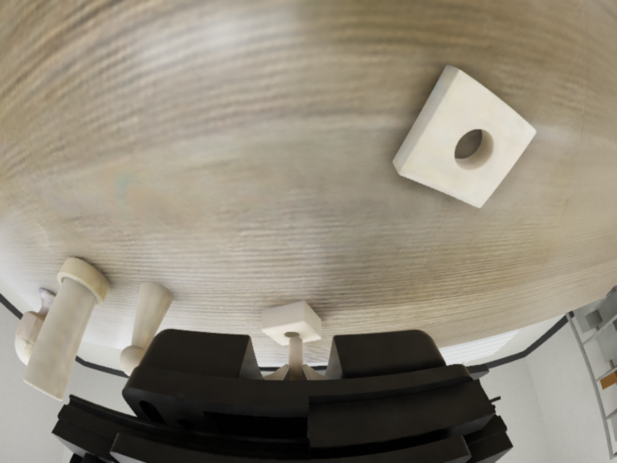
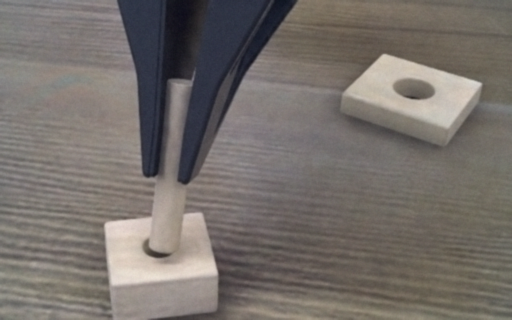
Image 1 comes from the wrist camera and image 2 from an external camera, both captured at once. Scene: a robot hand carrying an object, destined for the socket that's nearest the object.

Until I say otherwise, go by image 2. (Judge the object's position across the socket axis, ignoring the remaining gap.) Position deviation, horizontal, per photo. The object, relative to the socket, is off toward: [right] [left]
Right
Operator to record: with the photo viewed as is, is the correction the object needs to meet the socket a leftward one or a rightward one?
Leftward
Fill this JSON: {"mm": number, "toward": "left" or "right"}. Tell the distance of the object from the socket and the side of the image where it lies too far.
{"mm": 1.2, "toward": "right"}
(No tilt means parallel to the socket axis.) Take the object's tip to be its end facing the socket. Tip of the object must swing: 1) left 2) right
2
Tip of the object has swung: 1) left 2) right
1
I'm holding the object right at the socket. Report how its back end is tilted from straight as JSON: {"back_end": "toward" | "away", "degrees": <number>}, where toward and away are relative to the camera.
{"back_end": "away", "degrees": 20}
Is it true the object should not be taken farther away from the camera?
No
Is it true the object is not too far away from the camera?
Yes
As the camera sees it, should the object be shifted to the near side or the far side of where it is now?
the far side
